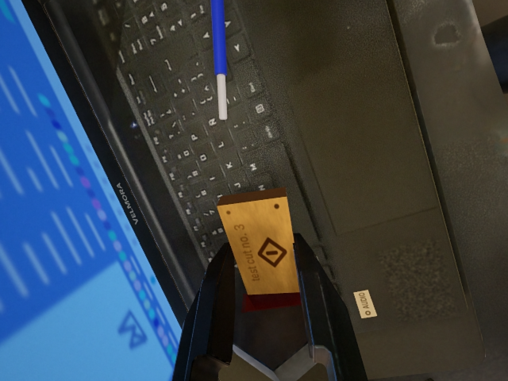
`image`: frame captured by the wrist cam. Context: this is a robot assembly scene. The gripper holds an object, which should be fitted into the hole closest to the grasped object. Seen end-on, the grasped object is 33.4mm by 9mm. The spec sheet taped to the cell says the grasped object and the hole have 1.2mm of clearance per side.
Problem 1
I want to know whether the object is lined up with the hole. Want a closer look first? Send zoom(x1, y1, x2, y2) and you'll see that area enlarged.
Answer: zoom(180, 130, 390, 340)
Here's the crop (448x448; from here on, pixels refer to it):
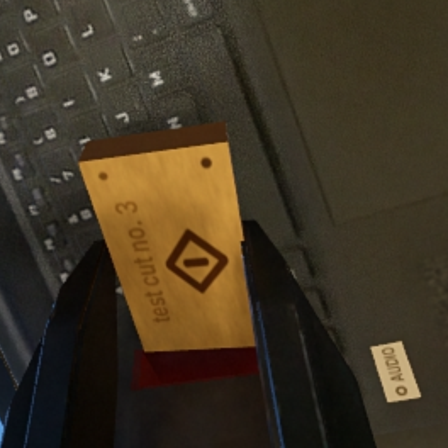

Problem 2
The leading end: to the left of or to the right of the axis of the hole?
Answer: right

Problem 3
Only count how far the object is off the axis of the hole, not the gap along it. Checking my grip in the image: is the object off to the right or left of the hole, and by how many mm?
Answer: Right, 4.7 mm

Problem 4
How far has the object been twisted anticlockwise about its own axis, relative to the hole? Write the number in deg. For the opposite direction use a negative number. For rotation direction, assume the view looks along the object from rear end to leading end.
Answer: 0

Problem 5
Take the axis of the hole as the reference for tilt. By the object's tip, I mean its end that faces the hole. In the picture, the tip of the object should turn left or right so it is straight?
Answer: right

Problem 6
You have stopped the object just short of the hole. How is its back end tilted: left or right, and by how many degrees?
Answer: Right, 7°

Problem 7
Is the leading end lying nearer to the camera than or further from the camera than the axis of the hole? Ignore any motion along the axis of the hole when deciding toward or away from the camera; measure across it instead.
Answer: further

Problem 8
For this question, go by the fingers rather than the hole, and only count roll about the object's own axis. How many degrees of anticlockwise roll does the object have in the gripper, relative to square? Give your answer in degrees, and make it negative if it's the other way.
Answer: -1

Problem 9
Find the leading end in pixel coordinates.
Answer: (201, 335)

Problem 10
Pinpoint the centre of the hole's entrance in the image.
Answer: (196, 360)

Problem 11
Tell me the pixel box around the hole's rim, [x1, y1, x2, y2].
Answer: [138, 334, 258, 387]

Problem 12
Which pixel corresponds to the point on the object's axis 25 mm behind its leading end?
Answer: (186, 276)

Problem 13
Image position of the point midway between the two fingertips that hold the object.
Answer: (178, 232)

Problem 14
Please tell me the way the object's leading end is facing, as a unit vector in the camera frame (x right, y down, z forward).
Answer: [0.21, 0.85, 0.48]

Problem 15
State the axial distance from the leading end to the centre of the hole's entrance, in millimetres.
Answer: 7.5

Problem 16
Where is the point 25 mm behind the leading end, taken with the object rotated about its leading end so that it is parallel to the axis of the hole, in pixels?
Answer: (175, 280)

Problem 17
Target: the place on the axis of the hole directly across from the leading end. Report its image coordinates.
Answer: (189, 346)

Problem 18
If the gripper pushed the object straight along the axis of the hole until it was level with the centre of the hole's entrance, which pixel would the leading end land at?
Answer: (208, 350)
